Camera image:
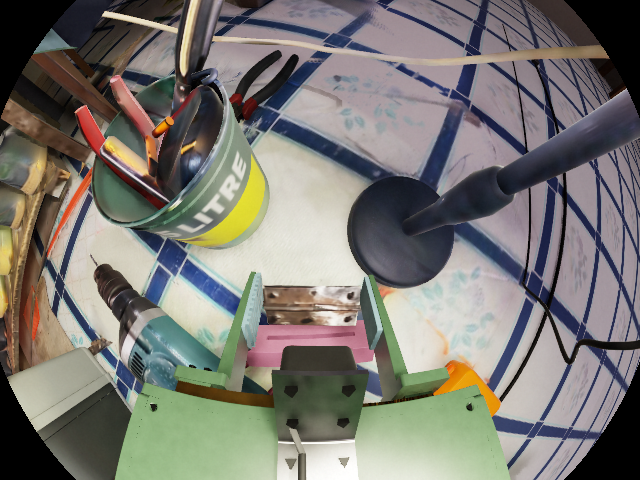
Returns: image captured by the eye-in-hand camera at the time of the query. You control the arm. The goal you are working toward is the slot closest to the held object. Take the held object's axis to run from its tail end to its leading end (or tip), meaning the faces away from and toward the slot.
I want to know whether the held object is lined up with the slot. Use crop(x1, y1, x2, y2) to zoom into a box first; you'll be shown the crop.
crop(230, 230, 400, 400)
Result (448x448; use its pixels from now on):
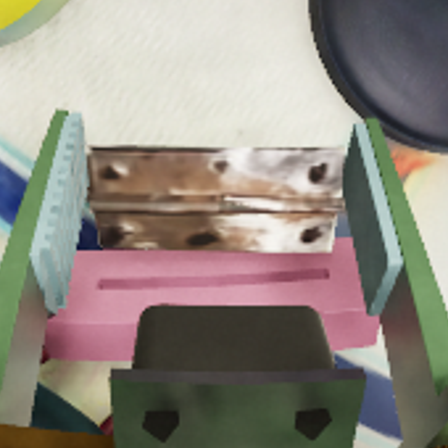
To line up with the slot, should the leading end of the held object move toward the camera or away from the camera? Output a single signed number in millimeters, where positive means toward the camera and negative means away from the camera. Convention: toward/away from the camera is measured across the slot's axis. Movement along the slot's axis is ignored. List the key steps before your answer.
Leading end at [216, 250], slot at [211, 281]
Gap along the axis ≈ 14.8 mm
Pushed straight in, it lands at [219, 283]
Its miss has a component of 2.7 px toward the camera
Scale that way ≈ 2.27 px/mm
Offset = 2.7 / 2.27 = 1.2 mm
Answer: -1.2
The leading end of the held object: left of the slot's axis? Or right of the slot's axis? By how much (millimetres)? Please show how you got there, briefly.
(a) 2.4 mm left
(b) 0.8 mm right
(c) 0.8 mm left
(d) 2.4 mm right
Leading end at [216, 250], slot at [211, 281]
Gap along the axis ≈ 14.8 mm
Pushed straight in, it lands at [219, 283]
Its miss has a component of 7.5 px right
Scale that way ≈ 3.15 px/mm
Offset = 7.5 / 3.15 = 2.4 mm
Answer: d
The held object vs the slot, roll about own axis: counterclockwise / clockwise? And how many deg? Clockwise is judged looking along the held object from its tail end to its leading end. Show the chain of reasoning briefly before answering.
Across its leading end, its midline runs from [100, 245] to [331, 251]
Matched to the slot, that would run from [100, 245] to [331, 251]
So it's rolled about 0°
Answer: 0°
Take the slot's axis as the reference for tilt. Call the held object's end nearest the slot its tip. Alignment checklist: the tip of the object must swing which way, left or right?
right
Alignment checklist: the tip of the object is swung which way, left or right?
left
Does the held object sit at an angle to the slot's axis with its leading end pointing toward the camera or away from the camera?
away
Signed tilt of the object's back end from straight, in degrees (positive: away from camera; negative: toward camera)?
-2°
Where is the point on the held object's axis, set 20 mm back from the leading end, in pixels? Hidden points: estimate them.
[219, 202]
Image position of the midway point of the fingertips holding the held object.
[215, 151]
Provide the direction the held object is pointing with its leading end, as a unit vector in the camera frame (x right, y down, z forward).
[-0.06, 0.90, 0.43]
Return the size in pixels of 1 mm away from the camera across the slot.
2.3
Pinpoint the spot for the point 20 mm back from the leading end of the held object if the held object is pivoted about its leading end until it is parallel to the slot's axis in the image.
[212, 201]
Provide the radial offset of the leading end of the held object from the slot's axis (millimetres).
2.7 mm
